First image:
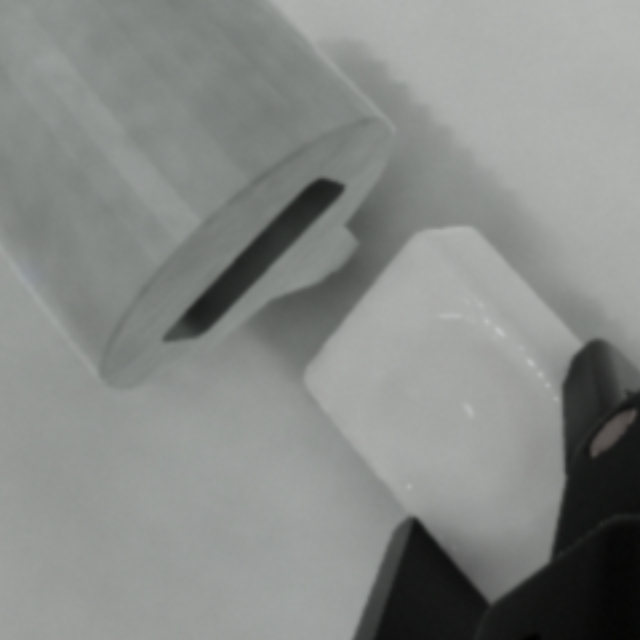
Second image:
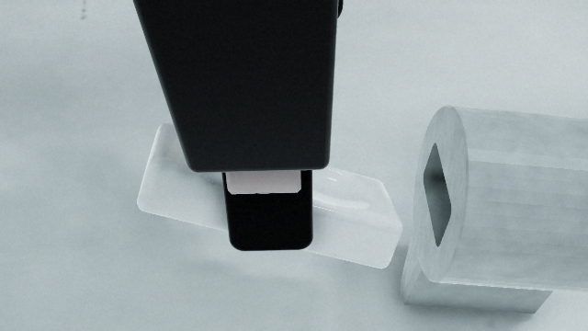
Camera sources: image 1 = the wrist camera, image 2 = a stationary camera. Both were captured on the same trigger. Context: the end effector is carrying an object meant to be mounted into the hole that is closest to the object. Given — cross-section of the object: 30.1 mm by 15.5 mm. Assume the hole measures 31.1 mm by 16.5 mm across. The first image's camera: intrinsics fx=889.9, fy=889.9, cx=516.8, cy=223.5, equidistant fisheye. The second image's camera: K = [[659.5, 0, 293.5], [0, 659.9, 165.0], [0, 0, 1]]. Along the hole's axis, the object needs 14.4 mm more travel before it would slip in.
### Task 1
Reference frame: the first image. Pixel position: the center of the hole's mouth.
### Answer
(254, 262)
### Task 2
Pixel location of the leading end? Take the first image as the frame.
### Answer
(380, 297)
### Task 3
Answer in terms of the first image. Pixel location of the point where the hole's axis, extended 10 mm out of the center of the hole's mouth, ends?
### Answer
(303, 317)
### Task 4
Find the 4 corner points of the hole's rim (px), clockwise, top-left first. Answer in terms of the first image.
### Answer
(317, 174), (349, 186), (203, 336), (154, 345)
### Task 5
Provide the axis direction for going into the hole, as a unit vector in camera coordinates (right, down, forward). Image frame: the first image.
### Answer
[-0.70, -0.71, 0.07]
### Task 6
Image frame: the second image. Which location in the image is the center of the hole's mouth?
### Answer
(436, 192)
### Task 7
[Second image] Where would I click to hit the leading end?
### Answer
(386, 224)
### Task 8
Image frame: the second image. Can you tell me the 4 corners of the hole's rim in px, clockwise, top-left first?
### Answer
(435, 138), (452, 211), (437, 251), (422, 177)
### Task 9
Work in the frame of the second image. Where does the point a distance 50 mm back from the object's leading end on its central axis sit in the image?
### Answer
(221, 181)
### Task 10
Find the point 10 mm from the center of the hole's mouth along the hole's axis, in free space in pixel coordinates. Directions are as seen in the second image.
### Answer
(403, 190)
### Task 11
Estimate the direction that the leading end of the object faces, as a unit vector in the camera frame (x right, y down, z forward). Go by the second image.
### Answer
[0.94, 0.26, 0.21]
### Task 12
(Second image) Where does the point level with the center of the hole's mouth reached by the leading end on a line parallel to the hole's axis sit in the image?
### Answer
(435, 228)
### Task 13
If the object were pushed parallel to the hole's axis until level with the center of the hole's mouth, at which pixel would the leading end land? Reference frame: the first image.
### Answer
(310, 222)
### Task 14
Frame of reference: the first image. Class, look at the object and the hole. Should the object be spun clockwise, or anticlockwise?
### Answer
clockwise
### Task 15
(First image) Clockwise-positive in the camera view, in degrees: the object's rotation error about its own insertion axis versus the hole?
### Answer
-19°
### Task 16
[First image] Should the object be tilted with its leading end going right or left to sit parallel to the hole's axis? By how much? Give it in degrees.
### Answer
Left, 3 deg
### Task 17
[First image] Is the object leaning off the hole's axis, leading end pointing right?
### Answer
Yes
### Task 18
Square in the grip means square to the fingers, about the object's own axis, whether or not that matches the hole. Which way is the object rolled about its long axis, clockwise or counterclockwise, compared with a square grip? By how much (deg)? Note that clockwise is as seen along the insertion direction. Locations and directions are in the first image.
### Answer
Counterclockwise, 12 deg
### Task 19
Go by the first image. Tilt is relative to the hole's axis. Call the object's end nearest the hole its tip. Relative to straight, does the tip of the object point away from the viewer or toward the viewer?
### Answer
away
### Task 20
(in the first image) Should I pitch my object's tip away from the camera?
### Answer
No.
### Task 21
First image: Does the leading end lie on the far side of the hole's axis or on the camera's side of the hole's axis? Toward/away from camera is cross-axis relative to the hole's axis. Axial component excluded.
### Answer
Far side
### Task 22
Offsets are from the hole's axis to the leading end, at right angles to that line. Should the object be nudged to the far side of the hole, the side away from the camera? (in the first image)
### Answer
No
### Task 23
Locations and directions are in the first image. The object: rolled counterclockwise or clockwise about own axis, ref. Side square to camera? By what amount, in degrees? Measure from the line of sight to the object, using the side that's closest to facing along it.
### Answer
Counterclockwise, 29 deg
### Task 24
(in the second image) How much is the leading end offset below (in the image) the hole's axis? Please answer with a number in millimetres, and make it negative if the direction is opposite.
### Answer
10
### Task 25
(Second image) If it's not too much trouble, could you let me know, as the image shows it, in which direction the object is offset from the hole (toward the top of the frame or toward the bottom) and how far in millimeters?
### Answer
Toward the bottom of the frame, 10 mm
